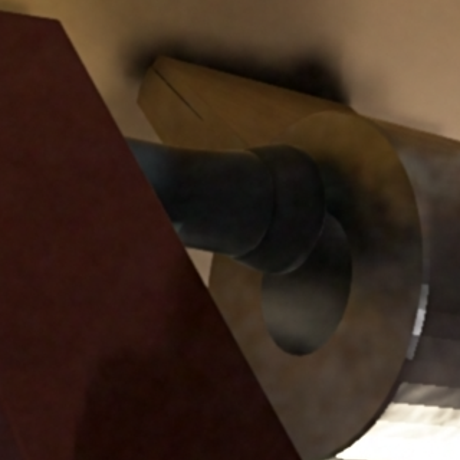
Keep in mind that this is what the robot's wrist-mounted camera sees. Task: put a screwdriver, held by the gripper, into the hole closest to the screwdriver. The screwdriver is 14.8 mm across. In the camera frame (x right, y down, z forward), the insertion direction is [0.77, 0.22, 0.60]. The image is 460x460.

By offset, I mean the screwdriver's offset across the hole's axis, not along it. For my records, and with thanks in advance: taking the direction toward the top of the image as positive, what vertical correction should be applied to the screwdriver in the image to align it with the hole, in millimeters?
-7.7 mm
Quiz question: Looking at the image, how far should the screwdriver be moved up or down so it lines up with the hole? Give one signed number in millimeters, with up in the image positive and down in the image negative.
-7.7 mm
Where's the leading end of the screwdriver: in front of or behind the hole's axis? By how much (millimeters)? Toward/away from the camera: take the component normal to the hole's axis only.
4.0 mm behind
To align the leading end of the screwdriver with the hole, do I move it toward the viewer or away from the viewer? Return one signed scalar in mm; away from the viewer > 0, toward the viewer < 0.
-4.0
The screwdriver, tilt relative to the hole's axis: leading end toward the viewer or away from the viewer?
Away
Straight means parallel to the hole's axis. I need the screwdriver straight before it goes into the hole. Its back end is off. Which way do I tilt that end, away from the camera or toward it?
Away from the camera.
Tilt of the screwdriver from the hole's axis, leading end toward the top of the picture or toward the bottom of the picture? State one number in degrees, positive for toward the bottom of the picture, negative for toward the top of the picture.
-3
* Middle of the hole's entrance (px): (304, 281)
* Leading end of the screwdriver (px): (295, 210)
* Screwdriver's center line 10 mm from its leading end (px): (227, 202)
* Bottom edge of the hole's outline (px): (291, 355)
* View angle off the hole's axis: 52°
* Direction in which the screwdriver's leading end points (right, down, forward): [0.73, 0.16, 0.66]
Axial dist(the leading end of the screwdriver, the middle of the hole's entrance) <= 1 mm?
Yes
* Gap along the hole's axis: 0.0 mm
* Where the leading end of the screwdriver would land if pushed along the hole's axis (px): (296, 210)
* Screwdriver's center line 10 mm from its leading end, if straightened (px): (225, 196)
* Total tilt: 5°
